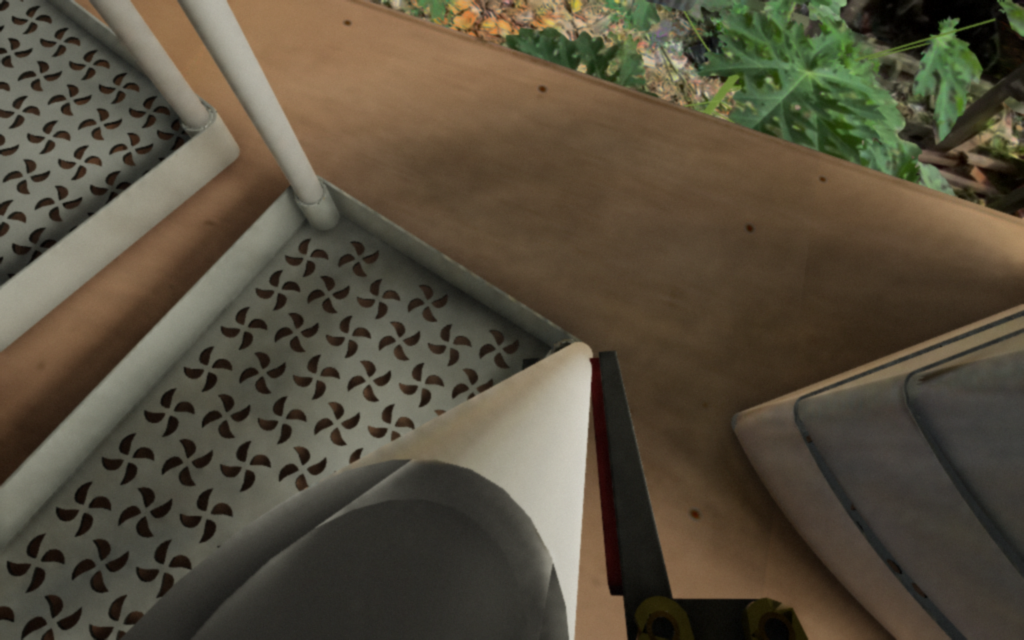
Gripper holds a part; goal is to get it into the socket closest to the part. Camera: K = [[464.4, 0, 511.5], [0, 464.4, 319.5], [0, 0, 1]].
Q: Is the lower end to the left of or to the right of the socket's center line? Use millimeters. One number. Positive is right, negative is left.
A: 2.5
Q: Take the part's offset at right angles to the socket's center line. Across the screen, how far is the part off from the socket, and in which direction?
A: 2.5 mm to the right
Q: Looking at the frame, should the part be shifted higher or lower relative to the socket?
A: Higher
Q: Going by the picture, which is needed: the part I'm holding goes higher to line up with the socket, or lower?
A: higher
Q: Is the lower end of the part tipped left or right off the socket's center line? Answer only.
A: Right
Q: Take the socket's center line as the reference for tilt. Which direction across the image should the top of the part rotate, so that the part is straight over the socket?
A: Right
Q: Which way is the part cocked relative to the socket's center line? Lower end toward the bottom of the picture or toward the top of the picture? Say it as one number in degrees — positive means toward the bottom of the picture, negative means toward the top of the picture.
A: -16
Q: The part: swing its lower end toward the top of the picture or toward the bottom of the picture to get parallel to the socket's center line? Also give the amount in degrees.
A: 16° down
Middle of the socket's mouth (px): (568, 355)
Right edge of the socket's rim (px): (581, 355)
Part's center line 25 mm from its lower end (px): (576, 359)
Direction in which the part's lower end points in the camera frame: [0.17, 0.02, 0.98]
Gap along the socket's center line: 10.4 mm
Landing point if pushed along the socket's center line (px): (573, 360)
